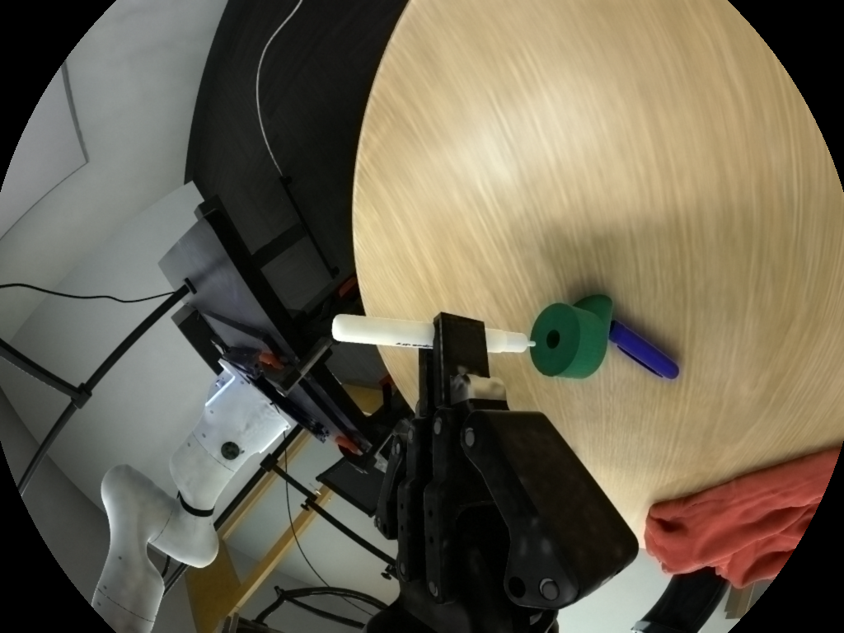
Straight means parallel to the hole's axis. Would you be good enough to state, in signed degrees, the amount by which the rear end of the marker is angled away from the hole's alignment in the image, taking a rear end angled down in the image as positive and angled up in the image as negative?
+4°
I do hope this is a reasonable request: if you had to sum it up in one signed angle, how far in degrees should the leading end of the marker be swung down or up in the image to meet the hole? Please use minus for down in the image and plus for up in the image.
-4°
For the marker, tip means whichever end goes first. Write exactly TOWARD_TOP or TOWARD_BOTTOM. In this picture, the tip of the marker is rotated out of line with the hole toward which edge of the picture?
TOWARD_TOP
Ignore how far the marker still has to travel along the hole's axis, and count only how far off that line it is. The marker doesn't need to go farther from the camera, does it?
No, it doesn't.
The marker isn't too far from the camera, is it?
Yes, it is.
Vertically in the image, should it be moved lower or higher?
Higher
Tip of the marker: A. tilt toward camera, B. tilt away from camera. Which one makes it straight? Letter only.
A
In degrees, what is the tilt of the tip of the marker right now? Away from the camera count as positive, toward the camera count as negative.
+7°
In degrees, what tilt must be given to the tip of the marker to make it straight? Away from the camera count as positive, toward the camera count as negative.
-7°
